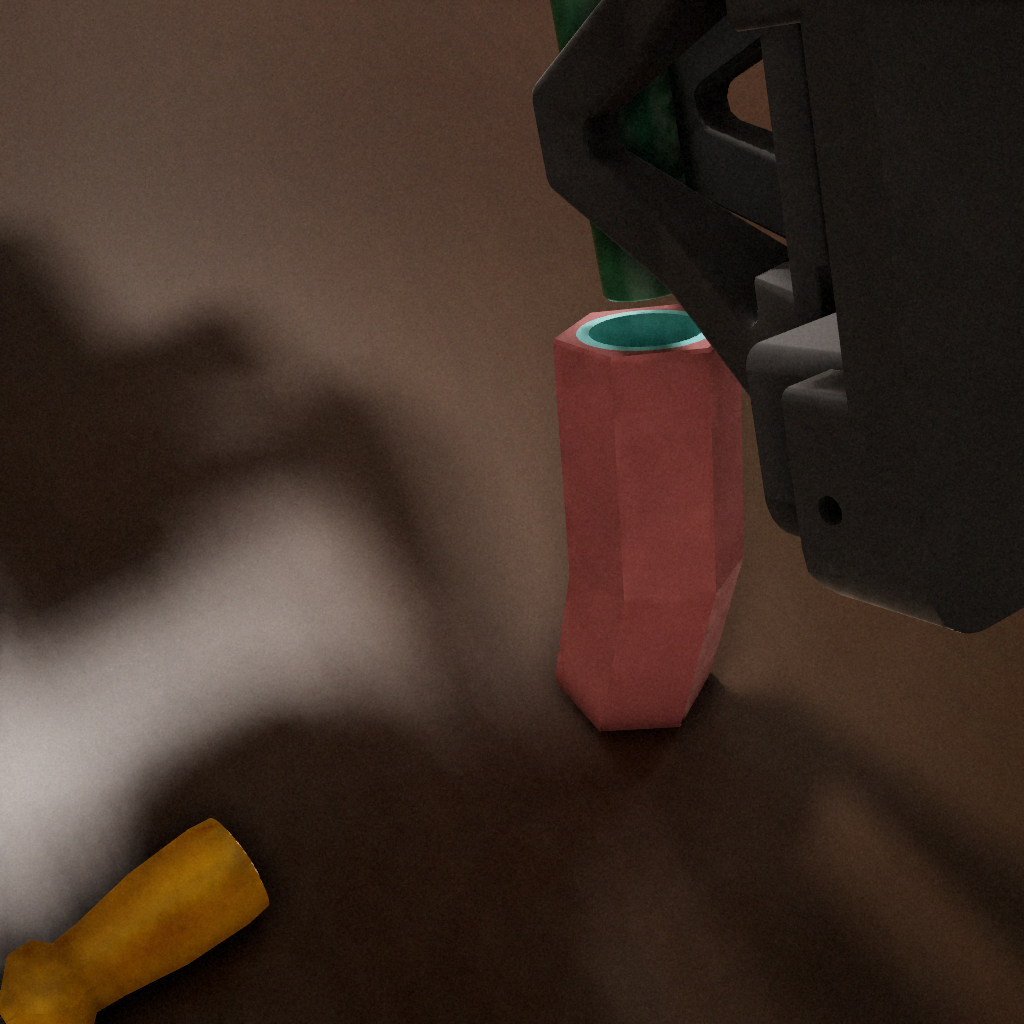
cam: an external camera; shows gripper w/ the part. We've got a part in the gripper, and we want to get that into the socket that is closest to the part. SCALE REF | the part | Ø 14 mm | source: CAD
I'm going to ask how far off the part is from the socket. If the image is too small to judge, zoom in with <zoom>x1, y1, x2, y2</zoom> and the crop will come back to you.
<zoom>460, 60, 820, 420</zoom>
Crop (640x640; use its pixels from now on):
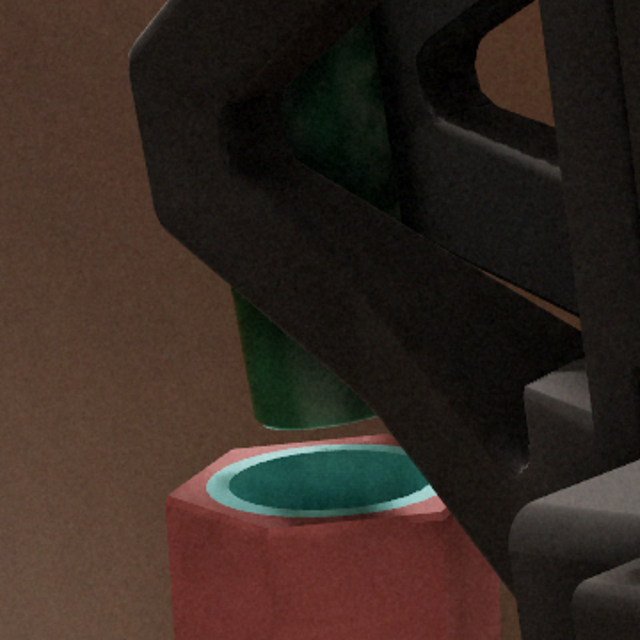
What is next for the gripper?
Tilt the part's tail end 7° right and 3° toward the camera, pivoting on its leading end. Shift the part 1.1 mm left and 2.3 mm toward the camera. Then slide it straight in.
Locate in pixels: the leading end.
[341, 408]
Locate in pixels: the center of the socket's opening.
[331, 478]
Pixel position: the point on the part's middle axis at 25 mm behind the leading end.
[288, 93]
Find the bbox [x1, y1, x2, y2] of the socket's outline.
[228, 450, 434, 510]
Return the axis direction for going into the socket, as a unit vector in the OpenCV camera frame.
[0.08, 0.91, 0.40]
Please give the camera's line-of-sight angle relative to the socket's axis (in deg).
73°
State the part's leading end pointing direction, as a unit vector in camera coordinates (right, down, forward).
[0.20, 0.92, 0.33]
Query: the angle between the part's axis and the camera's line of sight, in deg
78°
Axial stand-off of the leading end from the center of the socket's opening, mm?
5.1 mm
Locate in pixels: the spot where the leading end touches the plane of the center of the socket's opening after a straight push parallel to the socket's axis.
[344, 469]
